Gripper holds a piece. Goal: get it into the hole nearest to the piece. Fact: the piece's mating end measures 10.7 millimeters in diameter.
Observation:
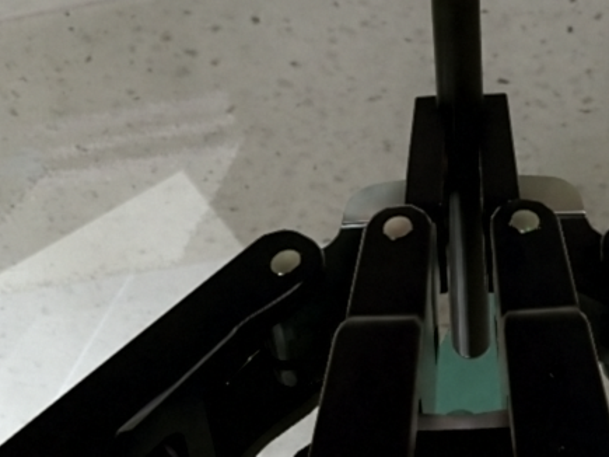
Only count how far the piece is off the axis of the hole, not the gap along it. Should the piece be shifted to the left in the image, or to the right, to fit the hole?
It should be shifted to the left.
